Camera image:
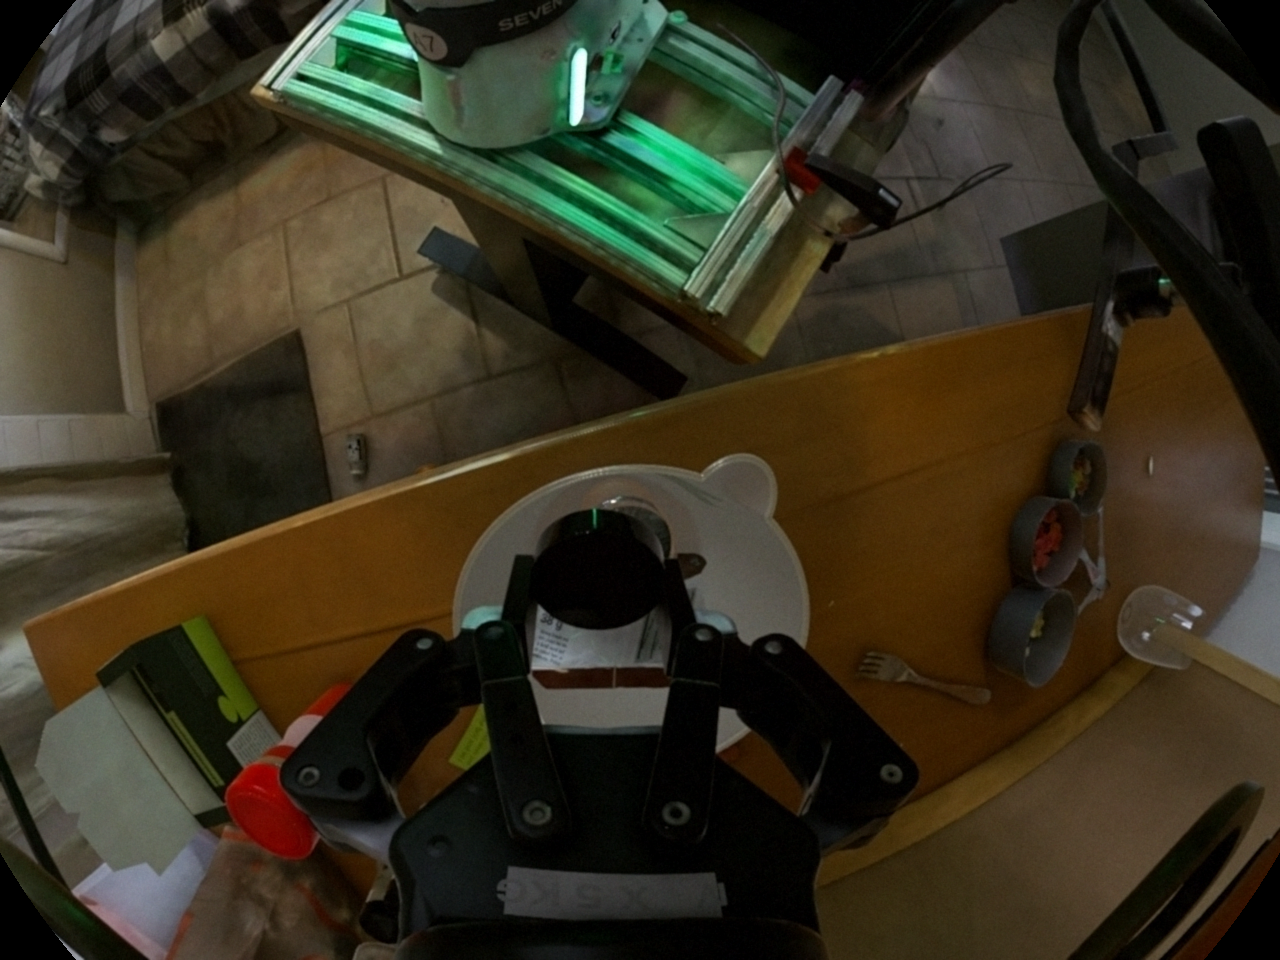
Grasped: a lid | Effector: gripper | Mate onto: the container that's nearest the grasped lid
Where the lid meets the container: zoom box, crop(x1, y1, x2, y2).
crop(450, 430, 720, 700)
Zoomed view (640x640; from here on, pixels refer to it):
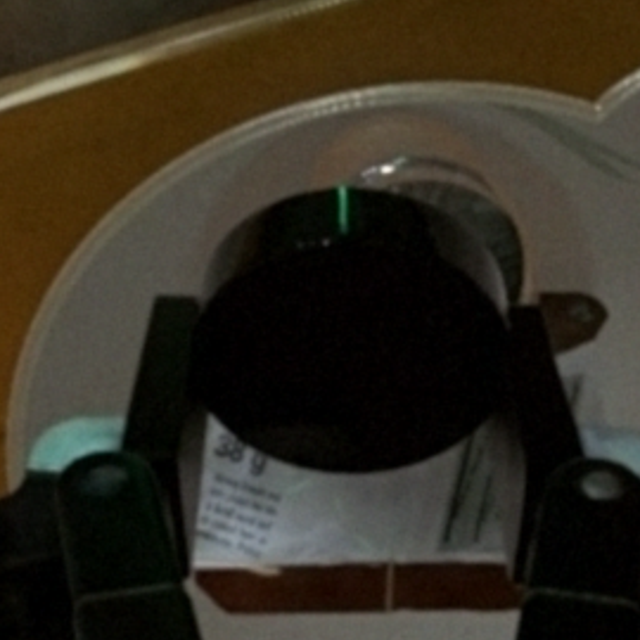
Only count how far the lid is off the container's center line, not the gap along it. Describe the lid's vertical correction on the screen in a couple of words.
Move it down
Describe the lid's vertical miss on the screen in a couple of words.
Too far up
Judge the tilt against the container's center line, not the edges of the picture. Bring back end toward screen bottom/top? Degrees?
Toward screen top, 25°
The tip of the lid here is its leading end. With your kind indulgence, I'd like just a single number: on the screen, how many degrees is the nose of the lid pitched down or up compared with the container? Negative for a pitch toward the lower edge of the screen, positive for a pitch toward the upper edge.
+25°
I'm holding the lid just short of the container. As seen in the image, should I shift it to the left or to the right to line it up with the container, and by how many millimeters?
To the right, 12.9 mm
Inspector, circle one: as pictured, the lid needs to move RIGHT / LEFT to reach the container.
Right
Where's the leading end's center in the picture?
(350, 311)
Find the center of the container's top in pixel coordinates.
(418, 274)
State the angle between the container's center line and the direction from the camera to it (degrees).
14°
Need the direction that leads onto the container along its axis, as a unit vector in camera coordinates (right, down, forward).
[-0.10, -0.11, 0.99]
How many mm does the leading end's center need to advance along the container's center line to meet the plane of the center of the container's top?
Can't tell exactly from nearly end-on: about 33 to 56 mm. A side view would settle it.
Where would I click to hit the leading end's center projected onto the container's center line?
(439, 347)
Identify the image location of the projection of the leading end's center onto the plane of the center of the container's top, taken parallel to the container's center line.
(347, 245)
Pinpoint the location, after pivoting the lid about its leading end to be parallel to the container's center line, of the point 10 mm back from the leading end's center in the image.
(352, 331)
